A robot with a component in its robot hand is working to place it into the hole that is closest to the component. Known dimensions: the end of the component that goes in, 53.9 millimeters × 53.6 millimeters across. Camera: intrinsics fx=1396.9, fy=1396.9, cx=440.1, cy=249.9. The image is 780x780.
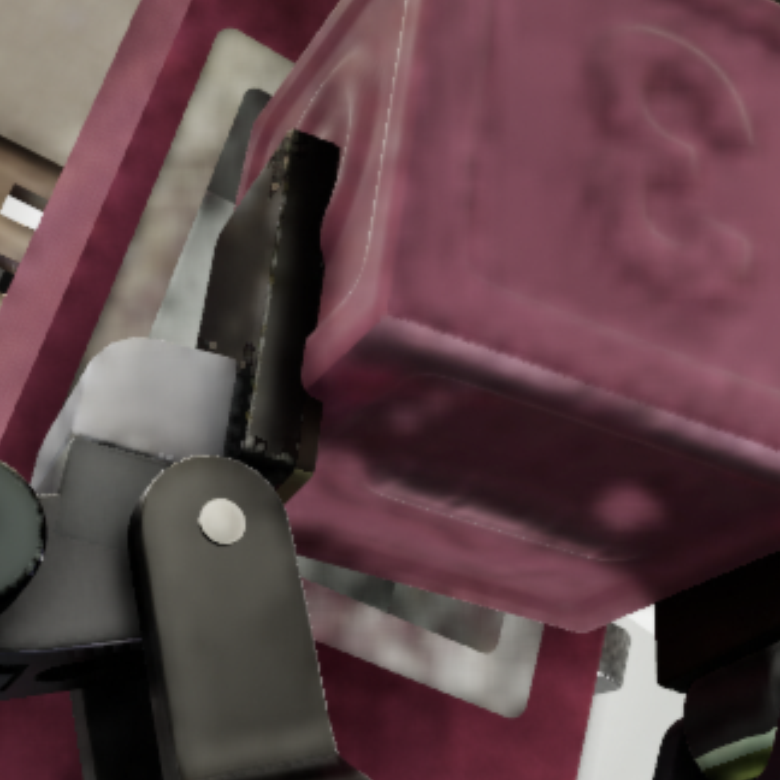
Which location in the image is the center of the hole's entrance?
[369, 366]
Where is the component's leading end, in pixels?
[410, 373]
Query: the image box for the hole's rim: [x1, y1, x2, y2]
[89, 82, 584, 658]
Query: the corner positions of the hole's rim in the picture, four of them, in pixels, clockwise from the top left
[248, 82], [584, 273], [494, 658], [89, 487]
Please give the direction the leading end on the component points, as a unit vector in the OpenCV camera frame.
[-0.47, 0.43, 0.77]
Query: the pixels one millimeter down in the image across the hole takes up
7.9
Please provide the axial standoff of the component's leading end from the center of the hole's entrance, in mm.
7.0
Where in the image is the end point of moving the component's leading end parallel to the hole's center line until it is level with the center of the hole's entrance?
[381, 385]
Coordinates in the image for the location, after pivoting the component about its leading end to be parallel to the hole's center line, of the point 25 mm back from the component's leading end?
[528, 323]
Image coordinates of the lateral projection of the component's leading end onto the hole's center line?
[397, 353]
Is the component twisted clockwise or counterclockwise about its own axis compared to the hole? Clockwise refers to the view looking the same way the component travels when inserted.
Counterclockwise
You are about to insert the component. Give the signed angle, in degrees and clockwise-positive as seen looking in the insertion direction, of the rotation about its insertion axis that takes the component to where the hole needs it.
+5°
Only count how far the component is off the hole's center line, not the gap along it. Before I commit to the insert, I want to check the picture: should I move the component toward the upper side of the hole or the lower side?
Move it toward the upper side in the picture.
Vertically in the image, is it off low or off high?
Low
